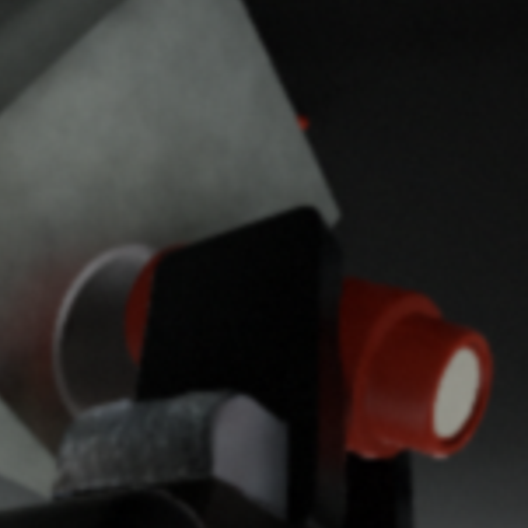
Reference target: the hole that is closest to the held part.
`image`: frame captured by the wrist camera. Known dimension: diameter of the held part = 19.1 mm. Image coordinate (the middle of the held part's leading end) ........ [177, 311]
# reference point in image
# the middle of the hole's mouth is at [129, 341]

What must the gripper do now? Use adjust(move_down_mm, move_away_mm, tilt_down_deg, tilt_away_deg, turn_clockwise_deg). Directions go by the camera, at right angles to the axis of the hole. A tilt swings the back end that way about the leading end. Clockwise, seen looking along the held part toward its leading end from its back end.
adjust(5.3, -5.9, -4, 2, 0)
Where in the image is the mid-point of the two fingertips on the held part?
[286, 301]
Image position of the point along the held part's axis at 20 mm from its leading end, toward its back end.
[289, 344]
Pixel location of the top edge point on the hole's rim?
[148, 256]
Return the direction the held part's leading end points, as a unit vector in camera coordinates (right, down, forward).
[-0.71, -0.22, 0.67]
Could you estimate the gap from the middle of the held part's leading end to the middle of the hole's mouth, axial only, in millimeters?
1.8
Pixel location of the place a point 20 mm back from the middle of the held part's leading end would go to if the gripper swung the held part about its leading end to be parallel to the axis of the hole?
[295, 334]
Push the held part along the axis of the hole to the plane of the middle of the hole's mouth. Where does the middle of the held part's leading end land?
[168, 309]
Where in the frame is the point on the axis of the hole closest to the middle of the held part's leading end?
[139, 344]
